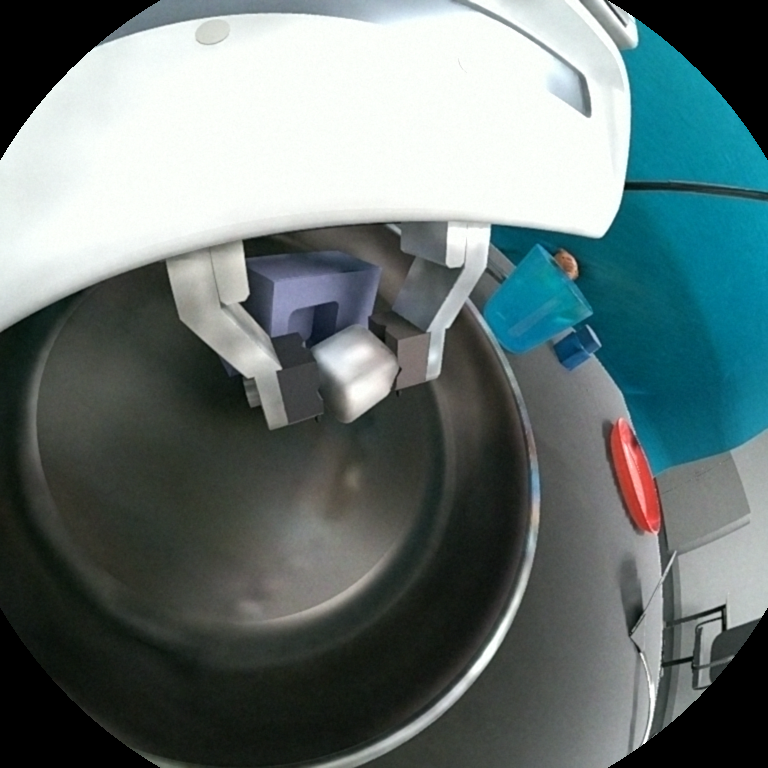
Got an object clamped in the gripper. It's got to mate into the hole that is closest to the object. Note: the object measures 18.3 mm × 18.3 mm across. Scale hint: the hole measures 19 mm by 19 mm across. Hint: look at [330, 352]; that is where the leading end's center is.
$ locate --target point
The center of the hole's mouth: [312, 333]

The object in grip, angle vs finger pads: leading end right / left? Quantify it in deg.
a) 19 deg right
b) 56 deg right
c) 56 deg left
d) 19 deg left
d

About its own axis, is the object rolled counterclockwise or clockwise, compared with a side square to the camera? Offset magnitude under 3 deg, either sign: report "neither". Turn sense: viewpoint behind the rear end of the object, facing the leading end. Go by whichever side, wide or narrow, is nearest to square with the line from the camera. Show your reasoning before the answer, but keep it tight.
Across its leading end, its midline runs from [304, 367] to [353, 338]
Square to the camera, that would run from [308, 374] to [352, 330]
So it's rolled about 28° clockwise
Answer: Clockwise

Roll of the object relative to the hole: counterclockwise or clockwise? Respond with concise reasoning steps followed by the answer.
Across its leading end, its midline runs from [304, 367] to [353, 338]
Matched to the hole, that would run from [305, 360] to [352, 344]
So it's rolled about 17° counterclockwise
Answer: Counterclockwise

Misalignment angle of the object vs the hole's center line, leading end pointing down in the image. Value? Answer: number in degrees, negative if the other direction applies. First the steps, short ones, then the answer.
Leading end at [330, 352]
10 mm back along its center line: [353, 375]
If it were straight, that would be at [355, 369]
The difference has a component of 6.8 px down in the image
At about 3.75 px/mm, that's 6.8 / 3.75 = 1.8 mm
Its rear end leans asin(1.8 / 10) = 10° that way, so its leading end points up in the image
Answer: -10

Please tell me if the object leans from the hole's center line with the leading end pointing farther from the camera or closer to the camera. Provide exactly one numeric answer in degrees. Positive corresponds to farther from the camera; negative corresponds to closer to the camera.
-7

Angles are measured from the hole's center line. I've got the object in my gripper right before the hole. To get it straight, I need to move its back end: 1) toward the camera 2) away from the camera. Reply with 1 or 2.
1

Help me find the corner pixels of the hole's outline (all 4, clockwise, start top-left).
[289, 310], [340, 299], [331, 352], [285, 370]

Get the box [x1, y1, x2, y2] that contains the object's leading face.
[304, 318, 357, 384]

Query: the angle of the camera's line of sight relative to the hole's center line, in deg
49 deg

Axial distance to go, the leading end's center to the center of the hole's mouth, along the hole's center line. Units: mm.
9.0 mm

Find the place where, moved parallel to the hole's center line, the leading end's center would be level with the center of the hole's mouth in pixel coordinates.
[310, 338]

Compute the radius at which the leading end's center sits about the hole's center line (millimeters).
1.6 mm
